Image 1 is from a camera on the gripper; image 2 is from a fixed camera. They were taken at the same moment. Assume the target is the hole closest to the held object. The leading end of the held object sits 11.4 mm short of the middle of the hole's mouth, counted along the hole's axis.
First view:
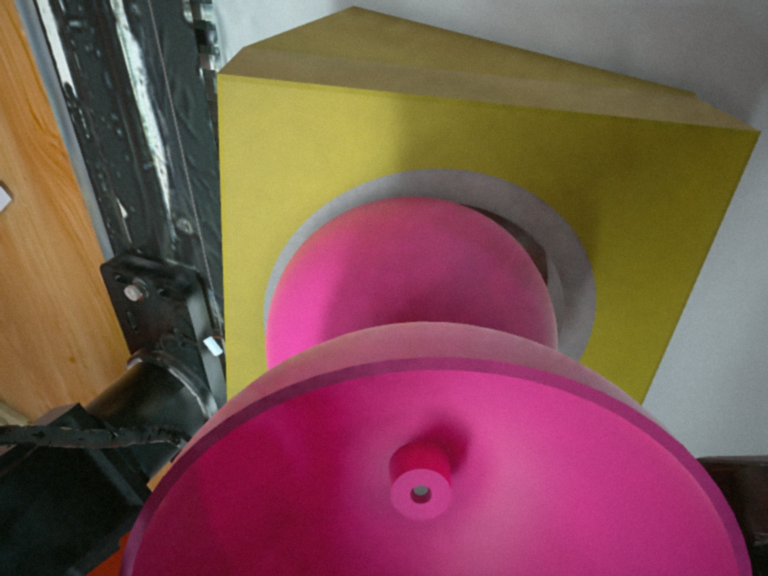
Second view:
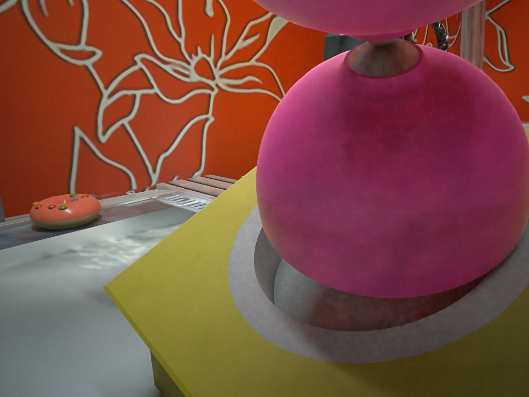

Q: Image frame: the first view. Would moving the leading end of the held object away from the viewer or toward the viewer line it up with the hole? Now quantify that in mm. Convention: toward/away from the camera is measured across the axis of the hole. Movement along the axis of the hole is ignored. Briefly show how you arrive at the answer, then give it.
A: The first view: leading end at (409, 336), hole at (429, 326)
The second view: leading end at (385, 188), hole at (370, 224)
Let g be the gap along the axis, d the offset away from the first view's camera, and s the offset to the right in the first view
s ≈ -6.5 mm
In the first view it looks 2.0 mm out along the axis: 0.58 g + 0.82 d + 0.02 s = 2.0
In the second view it looks 8.4 mm across the axis (right is positive): -0.77 d - 0.64 s = 8.4
Solving: g = 11.5 mm, d = -5.5 mm
Answer: away, 5.5 mm
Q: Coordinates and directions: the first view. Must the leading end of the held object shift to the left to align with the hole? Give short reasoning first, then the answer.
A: Leading end at (409, 336), hole at (429, 326)
Gap along the axis ≈ 11.4 mm
Pushed straight in, it lands at (407, 315)
Its miss has a component of 20.7 px to the left
Scale that way ≈ 3.17 px/mm
Offset = 20.7 / 3.17 = 6.5 mm
Answer: no
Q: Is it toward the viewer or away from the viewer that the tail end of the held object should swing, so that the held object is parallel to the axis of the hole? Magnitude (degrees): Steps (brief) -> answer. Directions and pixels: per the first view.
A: If it were straight, the held object would be seen about 36° from end-on
It's seen about 23° from end-on
Its tail end leans 36 - 23 = 13° toward the viewer, so its leading end points away from the viewer
Answer: away, 13 degrees
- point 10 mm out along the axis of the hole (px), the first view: (432, 345)
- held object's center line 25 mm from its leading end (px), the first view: (412, 374)
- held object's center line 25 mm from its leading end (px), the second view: (384, 127)
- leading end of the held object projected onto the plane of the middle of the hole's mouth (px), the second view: (393, 214)
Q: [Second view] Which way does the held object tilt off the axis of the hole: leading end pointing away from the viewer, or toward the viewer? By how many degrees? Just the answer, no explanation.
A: away, 8 degrees
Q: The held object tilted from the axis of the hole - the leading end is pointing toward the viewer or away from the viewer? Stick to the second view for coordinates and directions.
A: away
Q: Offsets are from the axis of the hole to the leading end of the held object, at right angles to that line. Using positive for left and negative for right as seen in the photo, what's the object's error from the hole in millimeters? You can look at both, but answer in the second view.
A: -8.3 mm
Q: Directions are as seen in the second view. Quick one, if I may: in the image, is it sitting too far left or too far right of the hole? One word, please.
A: right
